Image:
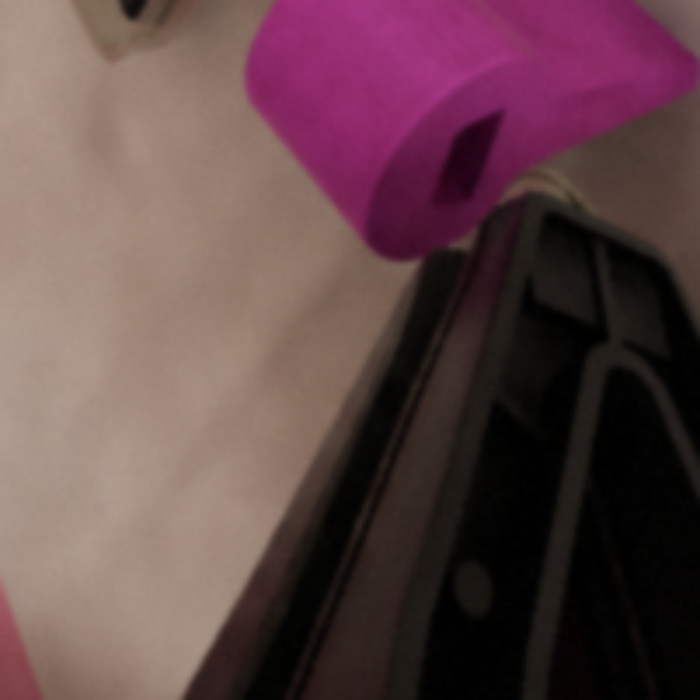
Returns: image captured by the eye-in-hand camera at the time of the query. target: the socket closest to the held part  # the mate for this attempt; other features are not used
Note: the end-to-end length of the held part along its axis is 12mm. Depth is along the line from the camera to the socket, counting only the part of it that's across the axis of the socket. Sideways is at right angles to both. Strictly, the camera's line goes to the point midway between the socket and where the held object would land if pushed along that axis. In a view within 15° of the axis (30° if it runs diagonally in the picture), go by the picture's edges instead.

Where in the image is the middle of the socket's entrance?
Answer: (465, 161)
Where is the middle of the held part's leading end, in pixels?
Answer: (497, 194)
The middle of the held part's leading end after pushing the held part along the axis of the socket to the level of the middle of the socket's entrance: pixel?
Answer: (458, 151)
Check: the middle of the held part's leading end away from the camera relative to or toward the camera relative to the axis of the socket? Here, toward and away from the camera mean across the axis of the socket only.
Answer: toward
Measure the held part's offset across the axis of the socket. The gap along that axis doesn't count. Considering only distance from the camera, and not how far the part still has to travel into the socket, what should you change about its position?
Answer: Move it farther from the camera
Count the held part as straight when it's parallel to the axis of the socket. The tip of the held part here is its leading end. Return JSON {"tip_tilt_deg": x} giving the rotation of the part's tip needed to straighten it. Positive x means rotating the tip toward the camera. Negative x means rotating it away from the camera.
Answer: {"tip_tilt_deg": -21}
